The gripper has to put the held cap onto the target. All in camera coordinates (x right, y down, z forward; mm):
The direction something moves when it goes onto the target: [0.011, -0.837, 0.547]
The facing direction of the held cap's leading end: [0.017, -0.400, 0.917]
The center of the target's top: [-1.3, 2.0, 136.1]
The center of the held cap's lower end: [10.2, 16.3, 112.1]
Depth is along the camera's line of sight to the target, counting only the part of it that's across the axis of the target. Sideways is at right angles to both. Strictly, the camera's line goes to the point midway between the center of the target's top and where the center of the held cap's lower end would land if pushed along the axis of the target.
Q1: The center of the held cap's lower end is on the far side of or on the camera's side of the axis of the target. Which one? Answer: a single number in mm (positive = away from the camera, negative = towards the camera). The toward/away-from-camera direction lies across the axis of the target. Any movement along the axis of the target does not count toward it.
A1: -12
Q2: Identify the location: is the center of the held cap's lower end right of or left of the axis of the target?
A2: right
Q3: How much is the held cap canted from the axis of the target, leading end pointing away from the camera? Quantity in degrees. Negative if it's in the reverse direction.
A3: +33
